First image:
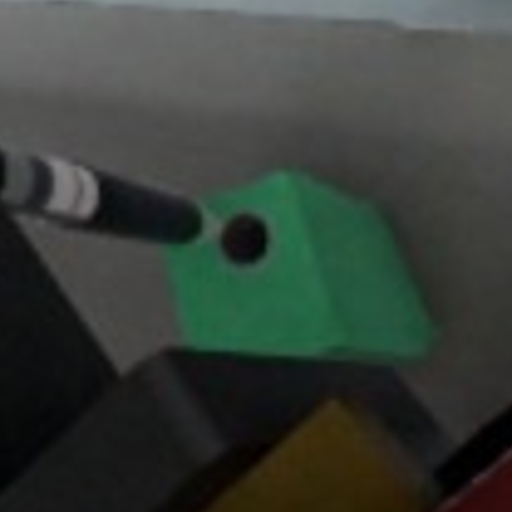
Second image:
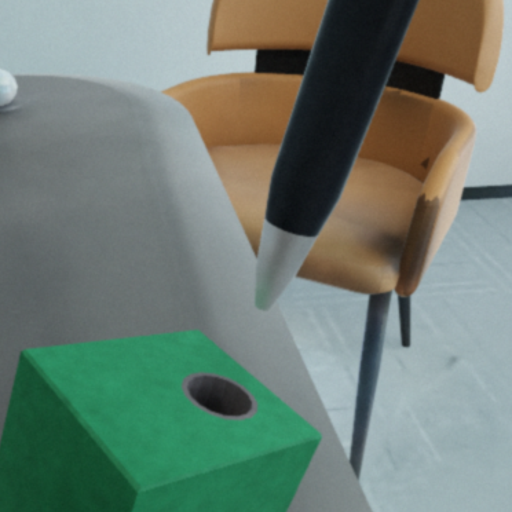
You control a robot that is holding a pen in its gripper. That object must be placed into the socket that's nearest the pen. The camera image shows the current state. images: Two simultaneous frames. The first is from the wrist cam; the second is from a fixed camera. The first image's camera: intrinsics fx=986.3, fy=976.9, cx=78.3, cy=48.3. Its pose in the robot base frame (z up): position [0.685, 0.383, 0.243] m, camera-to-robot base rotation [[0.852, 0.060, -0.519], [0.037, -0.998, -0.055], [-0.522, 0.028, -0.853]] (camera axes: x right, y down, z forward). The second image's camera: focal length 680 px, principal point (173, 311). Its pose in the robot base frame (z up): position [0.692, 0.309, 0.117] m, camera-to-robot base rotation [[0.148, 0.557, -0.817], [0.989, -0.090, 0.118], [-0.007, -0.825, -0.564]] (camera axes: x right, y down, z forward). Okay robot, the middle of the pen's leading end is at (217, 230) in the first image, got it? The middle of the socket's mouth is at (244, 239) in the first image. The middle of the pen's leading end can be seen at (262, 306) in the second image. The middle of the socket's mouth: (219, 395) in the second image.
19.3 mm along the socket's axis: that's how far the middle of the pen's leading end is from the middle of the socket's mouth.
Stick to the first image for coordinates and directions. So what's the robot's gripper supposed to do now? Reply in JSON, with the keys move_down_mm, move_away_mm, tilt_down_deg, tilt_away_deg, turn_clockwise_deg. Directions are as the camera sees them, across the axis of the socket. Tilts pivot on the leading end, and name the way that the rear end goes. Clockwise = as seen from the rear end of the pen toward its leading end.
{"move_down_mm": 0.2, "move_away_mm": 3.3, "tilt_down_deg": -2, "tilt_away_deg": 1, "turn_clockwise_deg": 0}
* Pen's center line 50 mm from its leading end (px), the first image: (80, 197)
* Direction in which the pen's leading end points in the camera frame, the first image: [0.56, 0.25, 0.79]
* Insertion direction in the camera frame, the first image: [0.57, 0.29, 0.77]
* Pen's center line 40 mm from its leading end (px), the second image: (357, 41)
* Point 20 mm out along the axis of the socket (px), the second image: (258, 293)
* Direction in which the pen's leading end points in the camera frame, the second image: [-0.25, 0.86, 0.44]
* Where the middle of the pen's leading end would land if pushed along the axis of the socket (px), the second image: (223, 406)
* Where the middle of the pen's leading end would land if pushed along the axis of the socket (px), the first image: (257, 242)
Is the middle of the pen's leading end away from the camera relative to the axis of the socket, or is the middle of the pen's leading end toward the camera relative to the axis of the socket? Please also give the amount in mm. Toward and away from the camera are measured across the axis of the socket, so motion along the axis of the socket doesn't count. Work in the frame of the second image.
Toward, 3.0 mm
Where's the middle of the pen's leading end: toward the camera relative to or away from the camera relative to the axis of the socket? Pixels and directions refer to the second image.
Toward
